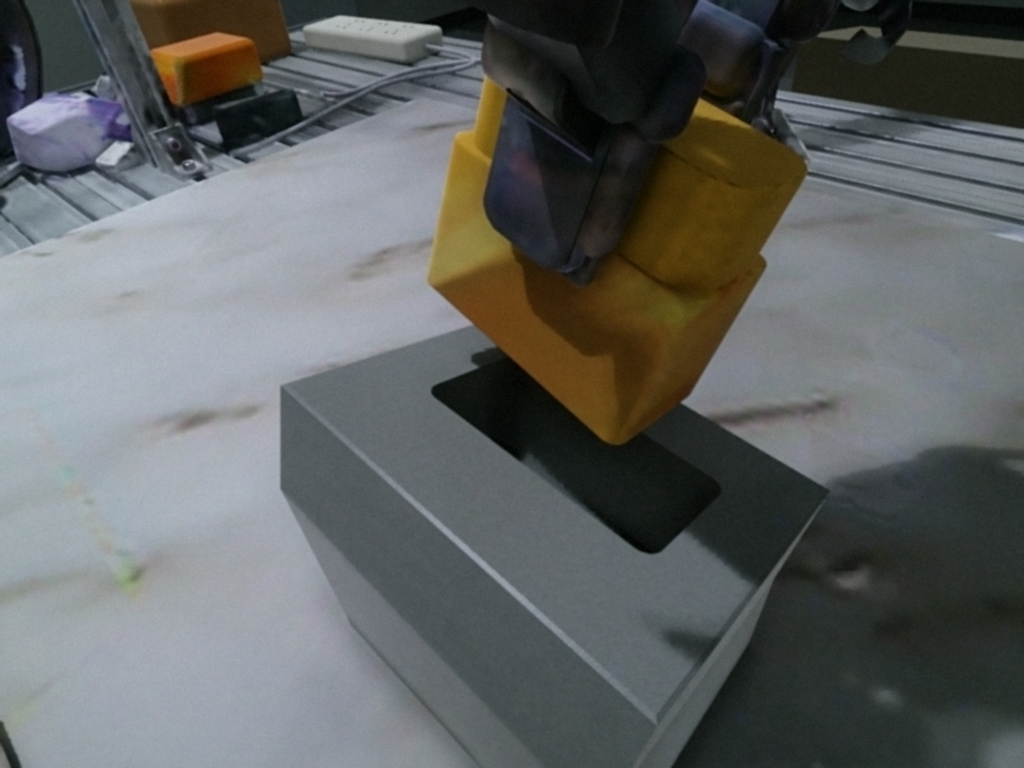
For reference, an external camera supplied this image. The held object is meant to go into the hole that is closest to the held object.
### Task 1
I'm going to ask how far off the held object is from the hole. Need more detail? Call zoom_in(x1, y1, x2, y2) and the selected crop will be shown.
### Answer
zoom_in(210, 160, 800, 750)
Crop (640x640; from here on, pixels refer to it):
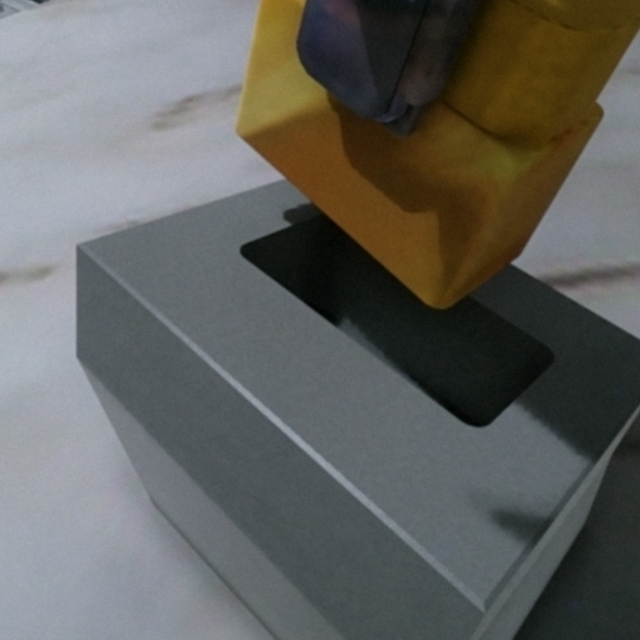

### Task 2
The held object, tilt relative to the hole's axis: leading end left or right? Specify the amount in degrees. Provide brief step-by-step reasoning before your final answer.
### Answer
Leading end at (374, 188)
10 mm back along its center line: (388, 152)
If it were straight, that would be at (385, 147)
The difference has a component of 3.9 px right
At about 4.7 px/mm, that's 3.9 / 4.7 = 0.8 mm
Its back end leans asin(0.8 / 10) = 5° that way, so its leading end points left
Answer: 5° left

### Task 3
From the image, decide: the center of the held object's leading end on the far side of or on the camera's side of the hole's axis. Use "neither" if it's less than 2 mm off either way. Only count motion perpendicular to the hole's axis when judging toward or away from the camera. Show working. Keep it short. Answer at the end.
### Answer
Leading end at (374, 188), hole at (391, 300)
Gap along the axis ≈ 18.0 mm
Pushed straight in, it lands at (356, 254)
Its miss has a component of 34.3 px away from the camera
Scale that way ≈ 2.46 px/mm
Offset = 34.3 / 2.46 = 13.9 mm
Answer: Far side

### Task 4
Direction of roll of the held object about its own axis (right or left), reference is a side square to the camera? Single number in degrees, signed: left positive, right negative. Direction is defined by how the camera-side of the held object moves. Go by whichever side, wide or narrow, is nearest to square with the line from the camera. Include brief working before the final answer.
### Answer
Across its leading end, its midline runs from (281, 109) to (486, 281)
Square to the camera, that would run from (239, 137) to (511, 239)
So it's rolled about 30° left
Answer: 30

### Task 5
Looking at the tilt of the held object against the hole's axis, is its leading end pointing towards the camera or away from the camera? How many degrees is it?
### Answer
11° away

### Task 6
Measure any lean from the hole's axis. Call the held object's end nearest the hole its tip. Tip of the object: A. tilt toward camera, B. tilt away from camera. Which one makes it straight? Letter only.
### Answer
A

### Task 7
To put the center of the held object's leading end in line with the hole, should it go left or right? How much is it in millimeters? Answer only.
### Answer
10.6 mm right
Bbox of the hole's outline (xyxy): [231, 209, 561, 434]
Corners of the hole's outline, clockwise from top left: (231, 248), (332, 209), (561, 355), (479, 434)
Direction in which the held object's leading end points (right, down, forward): [-0.23, 0.69, 0.69]
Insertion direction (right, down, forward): [-0.20, 0.82, 0.53]
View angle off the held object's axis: 52°
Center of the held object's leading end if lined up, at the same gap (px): (414, 231)
